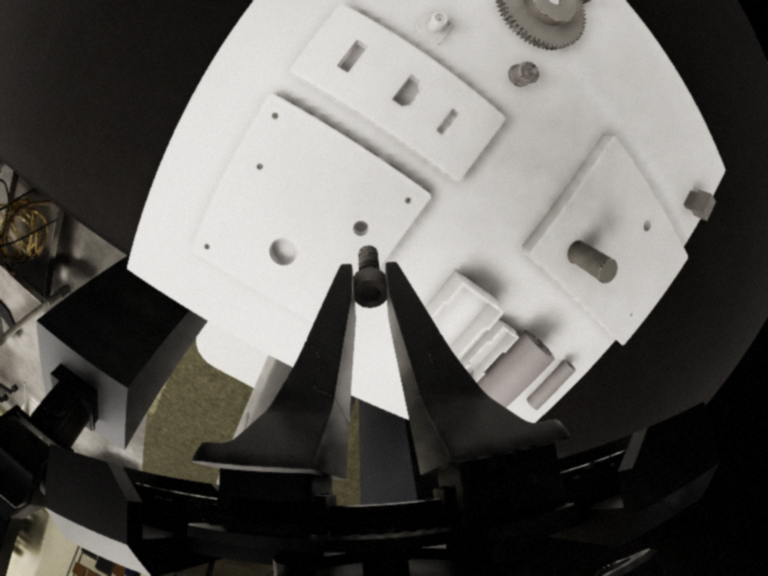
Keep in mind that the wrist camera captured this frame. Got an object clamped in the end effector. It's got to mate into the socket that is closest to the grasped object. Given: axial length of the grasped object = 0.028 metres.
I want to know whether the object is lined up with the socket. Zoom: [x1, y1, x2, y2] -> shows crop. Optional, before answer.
[310, 180, 450, 320]
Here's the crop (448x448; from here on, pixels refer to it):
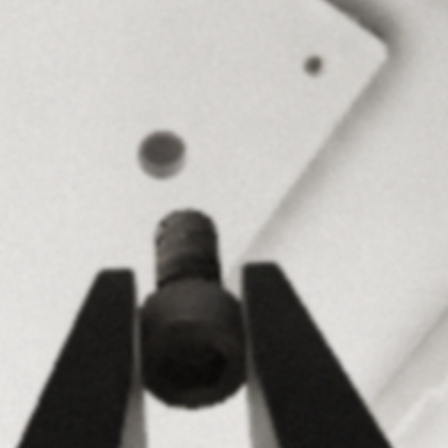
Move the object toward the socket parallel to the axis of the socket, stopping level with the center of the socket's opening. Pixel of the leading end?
[178, 133]
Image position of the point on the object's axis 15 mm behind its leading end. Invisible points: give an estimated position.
[189, 298]
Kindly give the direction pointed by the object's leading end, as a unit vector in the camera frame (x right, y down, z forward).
[-0.07, -0.60, 0.80]
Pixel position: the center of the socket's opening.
[162, 155]
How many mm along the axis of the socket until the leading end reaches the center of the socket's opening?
Hard to tell when looking along the axis: probably 51 to 71 mm. A side view would settle it.
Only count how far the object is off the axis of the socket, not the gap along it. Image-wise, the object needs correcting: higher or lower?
Lower
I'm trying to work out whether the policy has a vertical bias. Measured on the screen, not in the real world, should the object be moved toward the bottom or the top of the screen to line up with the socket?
Bottom
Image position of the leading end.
[185, 233]
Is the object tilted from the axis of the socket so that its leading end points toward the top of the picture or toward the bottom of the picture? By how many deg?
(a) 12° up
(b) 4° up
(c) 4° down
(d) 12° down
a
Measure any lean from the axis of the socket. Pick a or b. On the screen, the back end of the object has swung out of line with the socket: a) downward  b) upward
a
